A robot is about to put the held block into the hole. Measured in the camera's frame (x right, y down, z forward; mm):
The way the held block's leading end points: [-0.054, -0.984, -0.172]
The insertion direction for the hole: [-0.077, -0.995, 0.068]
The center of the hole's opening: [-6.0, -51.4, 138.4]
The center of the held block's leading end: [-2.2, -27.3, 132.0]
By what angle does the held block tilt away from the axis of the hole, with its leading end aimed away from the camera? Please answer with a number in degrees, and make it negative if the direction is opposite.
-14

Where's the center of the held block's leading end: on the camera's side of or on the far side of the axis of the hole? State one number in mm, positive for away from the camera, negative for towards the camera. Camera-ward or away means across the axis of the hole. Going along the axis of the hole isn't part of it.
-4.7

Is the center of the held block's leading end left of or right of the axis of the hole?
right

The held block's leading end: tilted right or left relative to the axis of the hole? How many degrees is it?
1° right
